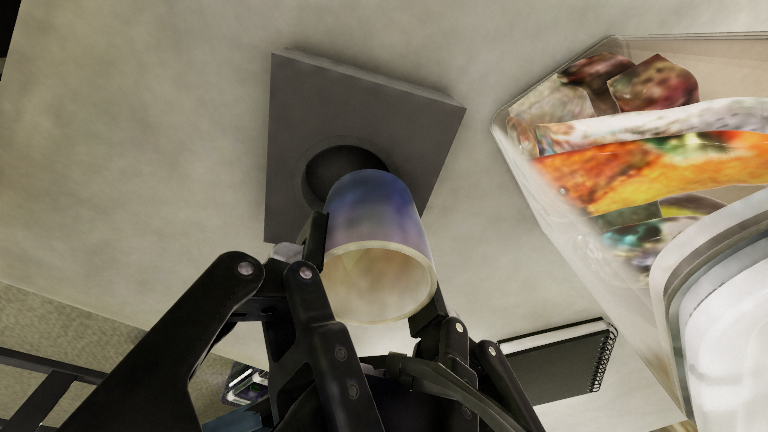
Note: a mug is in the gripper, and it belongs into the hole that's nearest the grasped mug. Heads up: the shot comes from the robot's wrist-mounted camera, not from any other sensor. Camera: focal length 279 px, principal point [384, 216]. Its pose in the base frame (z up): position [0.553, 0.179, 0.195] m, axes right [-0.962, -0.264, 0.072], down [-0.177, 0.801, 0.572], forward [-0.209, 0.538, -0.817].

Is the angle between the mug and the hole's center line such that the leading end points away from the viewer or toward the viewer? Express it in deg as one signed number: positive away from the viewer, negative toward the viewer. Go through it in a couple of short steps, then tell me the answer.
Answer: If it were straight, the mug would be seen about 33° from end-on
It's seen about 36° from end-on
Its tail end leans 36 - 33 = 3° away from the viewer, so its leading end points toward the viewer
Final answer: -3

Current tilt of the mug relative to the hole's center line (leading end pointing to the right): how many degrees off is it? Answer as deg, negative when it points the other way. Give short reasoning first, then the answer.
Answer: Leading end at [369, 204]
50 mm back along its center line: [371, 263]
If it were straight, that would be at [373, 259]
The difference has a component of 1.7 px to the left
At about 2.01 px/mm, that's 1.7 / 2.01 = 0.8 mm
Its tail end leans asin(0.8 / 50) = 1° that way, so its leading end points to the right
Final answer: 1

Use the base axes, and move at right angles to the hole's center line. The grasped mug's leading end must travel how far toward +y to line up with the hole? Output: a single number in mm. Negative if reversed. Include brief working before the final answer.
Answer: Move to the right ≈ -14.4 mm, along [-0.98, -0.21, 0.00]
Move away from the viewer ≈ -6.7 mm, along [-0.21, 0.98, 0.00]
y: -14.4 × -0.21 + -6.7 × 0.98 = -3.5 mm
Final answer: -3.5

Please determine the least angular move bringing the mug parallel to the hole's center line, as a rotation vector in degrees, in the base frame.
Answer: [4, 0, 0]

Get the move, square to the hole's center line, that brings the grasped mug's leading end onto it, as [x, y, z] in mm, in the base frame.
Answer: [15.5, -3.5, 0.0]

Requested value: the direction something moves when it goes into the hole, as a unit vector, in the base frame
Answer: [0.00, 0.00, -1.00]

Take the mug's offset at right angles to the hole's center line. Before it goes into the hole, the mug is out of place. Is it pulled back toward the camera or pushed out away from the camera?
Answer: Pushed out
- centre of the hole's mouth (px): [347, 188]
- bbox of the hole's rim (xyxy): [301, 144, 392, 224]
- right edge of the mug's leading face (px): [410, 205]
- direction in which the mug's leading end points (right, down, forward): [-0.05, -0.63, 0.78]
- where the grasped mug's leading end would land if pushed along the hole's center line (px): [369, 197]
